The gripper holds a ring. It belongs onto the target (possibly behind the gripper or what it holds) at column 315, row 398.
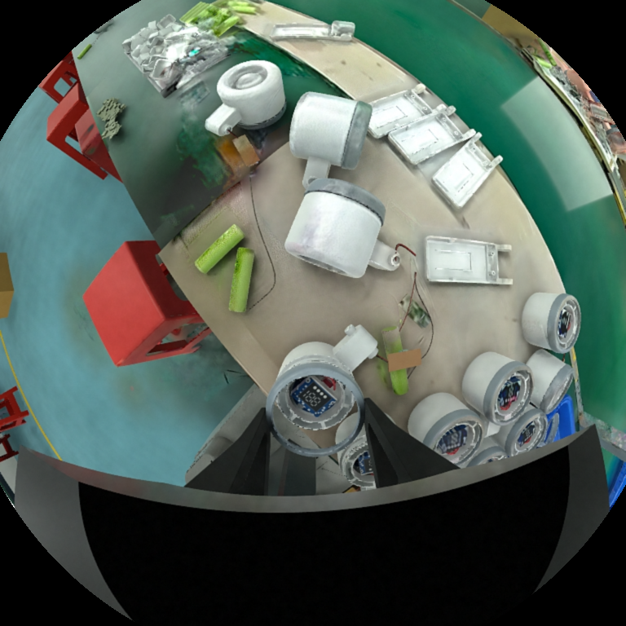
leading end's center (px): (315, 409)
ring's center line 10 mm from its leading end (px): (315, 416)
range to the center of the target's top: 16.7 cm
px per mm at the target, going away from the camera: 1.3
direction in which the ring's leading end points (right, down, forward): [0.00, 0.01, 1.00]
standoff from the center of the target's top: 15.3 mm
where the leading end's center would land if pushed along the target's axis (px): (315, 399)
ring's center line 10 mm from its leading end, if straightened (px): (315, 417)
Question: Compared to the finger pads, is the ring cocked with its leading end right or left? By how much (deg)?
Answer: 0°
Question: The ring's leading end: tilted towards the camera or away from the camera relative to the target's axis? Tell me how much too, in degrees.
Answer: 6° away
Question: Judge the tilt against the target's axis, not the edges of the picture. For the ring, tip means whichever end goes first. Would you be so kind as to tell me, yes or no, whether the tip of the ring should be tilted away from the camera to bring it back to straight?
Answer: No
